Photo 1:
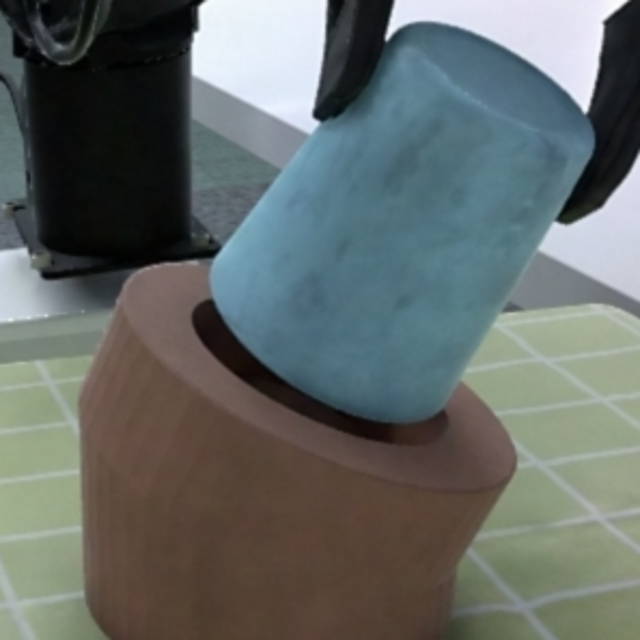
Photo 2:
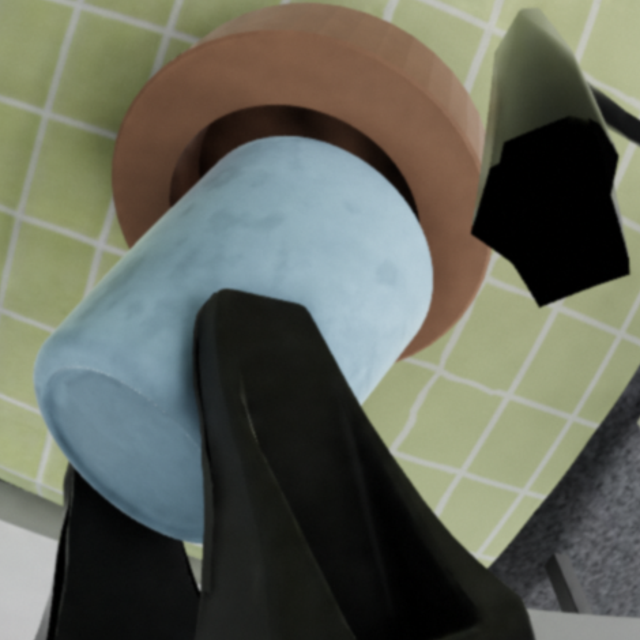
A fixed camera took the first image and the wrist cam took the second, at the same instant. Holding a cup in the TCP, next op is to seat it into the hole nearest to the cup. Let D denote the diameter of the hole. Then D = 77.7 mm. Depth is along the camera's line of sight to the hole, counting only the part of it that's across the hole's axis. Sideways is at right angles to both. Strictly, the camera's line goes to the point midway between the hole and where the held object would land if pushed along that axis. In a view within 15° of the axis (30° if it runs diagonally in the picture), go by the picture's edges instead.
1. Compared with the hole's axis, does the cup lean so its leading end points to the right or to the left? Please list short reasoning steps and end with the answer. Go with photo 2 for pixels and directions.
Leading end at (305, 260)
50 mm back along its center line: (212, 364)
If it were straight, that would be at (251, 383)
The difference has a component of 43.2 px to the left
At about 4.34 px/mm, that's 43.2 / 4.34 = 10.0 mm
Its rear end leans asin(10.0 / 50) = 12° that way, so its leading end points to the right
So: right

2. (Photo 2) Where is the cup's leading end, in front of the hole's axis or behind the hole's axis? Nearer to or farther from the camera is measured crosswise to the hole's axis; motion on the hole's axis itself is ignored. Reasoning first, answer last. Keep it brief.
Photo 2: leading end at (305, 260), hole at (289, 228)
Photo 1: leading end at (329, 329), hole at (320, 366)
Let g be the gap along the axis, d the offset away from photo 2's camera, and s the offset to the right in photo 2
s ≈ 8.5 mm
In photo 2 it looks 6.2 mm out along the axis: 0.59 g + 0.81 d - 0.03 s = 6.2
In photo 1 it looks 10.5 mm out along the axis: 0.94 g + 0.17 d + 0.29 s = 10.5
Solving: g = 8.2 mm, d = 2.0 mm
So: behind
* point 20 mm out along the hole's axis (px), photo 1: (352, 304)
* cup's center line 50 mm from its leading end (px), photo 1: (428, 186)
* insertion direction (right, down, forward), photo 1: [-0.33, 0.81, 0.49]
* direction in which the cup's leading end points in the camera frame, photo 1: [-0.37, 0.68, 0.64]
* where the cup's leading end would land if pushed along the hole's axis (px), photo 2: (312, 245)
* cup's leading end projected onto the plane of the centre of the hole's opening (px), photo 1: (317, 354)

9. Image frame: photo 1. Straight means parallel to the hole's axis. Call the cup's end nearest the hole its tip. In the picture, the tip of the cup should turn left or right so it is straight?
right

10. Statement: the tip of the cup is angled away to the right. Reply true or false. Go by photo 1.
false

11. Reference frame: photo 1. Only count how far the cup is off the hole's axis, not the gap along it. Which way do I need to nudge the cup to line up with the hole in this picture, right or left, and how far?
Right, 2.4 mm

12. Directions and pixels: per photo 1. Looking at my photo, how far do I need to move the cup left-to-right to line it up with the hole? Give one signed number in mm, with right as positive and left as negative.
+2.4 mm
